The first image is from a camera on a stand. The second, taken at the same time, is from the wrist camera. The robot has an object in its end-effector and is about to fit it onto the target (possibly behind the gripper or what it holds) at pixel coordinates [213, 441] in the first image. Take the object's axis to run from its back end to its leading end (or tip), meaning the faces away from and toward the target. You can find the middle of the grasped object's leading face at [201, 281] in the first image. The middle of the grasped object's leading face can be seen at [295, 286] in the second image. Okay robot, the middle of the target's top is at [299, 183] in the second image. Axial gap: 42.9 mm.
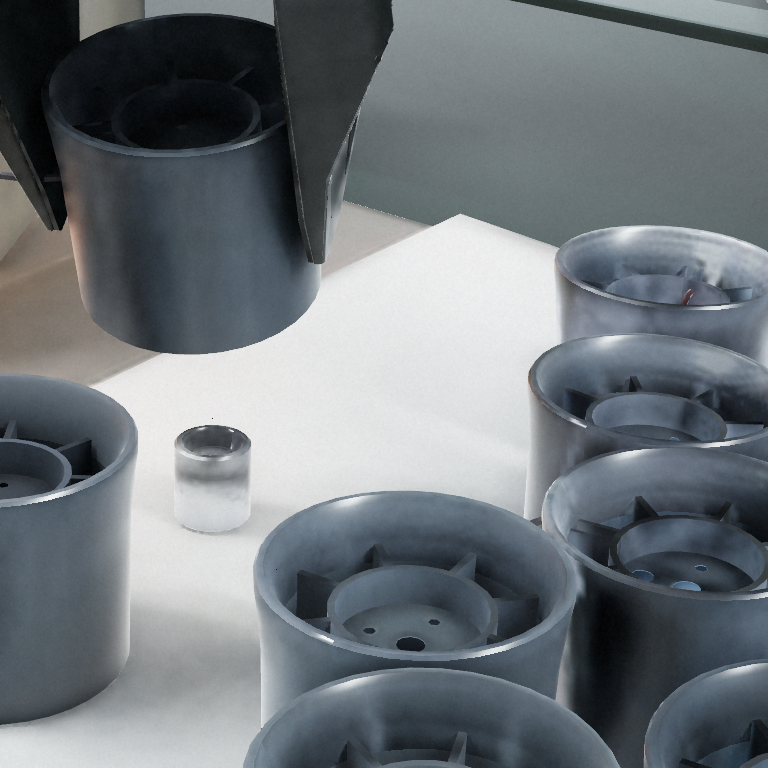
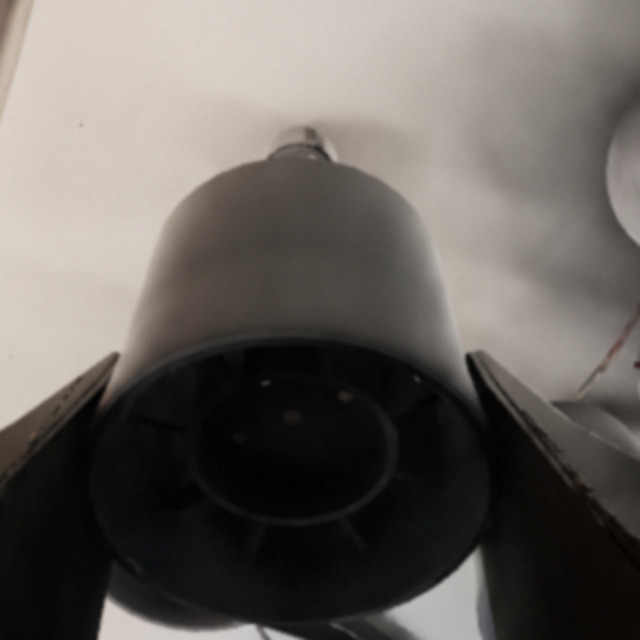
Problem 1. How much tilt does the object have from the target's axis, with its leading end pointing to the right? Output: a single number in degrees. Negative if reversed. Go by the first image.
4.5
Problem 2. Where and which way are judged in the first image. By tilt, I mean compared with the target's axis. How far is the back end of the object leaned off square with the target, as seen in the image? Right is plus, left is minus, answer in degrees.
-4.5°
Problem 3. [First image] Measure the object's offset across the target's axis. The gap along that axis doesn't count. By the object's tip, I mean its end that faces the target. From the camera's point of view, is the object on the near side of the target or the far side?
The near side.
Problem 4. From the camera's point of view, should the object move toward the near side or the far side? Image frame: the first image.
Toward the far side.
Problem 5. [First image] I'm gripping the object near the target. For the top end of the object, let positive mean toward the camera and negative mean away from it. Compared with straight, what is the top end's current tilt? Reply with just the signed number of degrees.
13.2
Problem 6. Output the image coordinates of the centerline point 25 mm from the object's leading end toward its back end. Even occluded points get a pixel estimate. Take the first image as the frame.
[192, 184]
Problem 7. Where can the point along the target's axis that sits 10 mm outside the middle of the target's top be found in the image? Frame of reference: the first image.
[213, 402]
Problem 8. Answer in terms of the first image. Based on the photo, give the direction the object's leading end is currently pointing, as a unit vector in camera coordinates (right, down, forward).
[0.02, 0.78, 0.63]
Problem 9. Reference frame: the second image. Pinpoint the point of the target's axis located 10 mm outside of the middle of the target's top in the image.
[298, 195]
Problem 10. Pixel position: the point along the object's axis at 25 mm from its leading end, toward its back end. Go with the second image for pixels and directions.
[293, 377]
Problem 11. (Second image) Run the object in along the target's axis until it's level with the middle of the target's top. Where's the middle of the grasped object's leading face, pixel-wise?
[298, 217]
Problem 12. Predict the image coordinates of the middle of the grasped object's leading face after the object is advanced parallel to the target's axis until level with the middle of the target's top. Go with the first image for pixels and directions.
[200, 456]
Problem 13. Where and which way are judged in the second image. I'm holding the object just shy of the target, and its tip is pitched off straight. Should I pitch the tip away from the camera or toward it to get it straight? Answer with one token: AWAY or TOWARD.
AWAY
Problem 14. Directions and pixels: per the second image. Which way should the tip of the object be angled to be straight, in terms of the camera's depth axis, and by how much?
Away from the camera, 13.9°
